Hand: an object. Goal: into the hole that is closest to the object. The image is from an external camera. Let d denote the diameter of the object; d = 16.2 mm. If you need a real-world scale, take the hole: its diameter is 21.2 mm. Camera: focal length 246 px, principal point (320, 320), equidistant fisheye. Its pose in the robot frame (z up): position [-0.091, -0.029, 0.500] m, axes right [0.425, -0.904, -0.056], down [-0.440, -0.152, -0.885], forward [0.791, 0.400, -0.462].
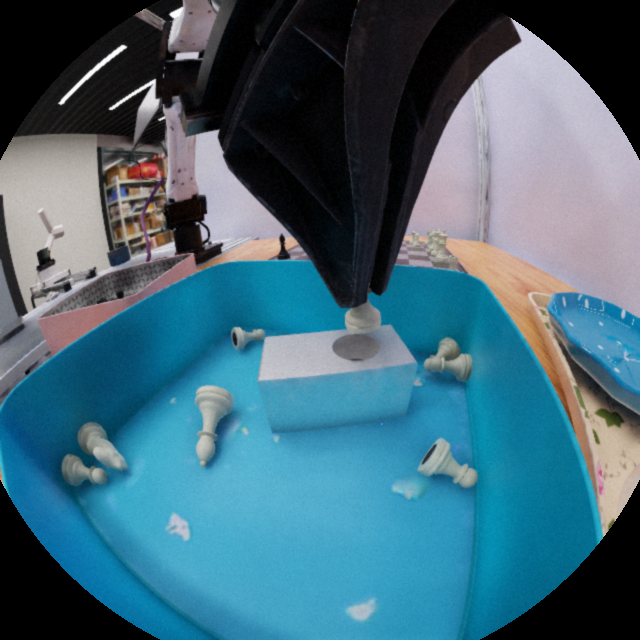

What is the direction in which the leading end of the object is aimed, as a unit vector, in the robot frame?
[0.09, -0.06, -0.99]
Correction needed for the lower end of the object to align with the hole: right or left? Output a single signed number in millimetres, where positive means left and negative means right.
+2.9
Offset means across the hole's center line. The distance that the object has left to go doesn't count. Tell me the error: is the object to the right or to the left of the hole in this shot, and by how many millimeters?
To the right, 2.9 millimeters
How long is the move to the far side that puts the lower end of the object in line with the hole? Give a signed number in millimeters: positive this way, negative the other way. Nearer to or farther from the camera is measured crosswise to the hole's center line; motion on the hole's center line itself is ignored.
-7.1
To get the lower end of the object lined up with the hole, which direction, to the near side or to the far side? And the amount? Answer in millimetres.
7.1 mm to the near side
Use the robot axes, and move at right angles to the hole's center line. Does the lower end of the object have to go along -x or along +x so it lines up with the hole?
-x
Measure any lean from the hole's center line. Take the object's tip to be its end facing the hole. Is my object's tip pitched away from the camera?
Yes.
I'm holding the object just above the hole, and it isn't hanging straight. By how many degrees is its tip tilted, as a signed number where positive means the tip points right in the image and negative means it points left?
5.1°
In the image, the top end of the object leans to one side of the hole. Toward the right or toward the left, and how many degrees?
Toward the left, 5.1°
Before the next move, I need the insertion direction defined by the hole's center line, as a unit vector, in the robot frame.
[0.00, 0.00, -1.00]
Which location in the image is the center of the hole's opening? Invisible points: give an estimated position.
(356, 346)
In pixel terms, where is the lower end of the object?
(363, 323)
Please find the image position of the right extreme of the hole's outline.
(380, 347)
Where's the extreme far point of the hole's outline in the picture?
(356, 334)
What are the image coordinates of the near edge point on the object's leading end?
(363, 333)
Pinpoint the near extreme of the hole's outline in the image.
(355, 360)
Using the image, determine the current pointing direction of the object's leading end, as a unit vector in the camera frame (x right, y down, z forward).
[0.15, 0.85, 0.51]
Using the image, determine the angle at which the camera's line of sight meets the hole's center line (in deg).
56.1
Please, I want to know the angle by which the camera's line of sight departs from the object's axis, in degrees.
57.4
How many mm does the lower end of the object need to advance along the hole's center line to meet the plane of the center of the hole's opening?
7.7 mm
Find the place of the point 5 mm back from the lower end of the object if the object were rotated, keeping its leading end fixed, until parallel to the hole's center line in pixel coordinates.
(363, 313)
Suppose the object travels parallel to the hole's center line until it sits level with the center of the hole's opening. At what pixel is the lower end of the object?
(362, 338)
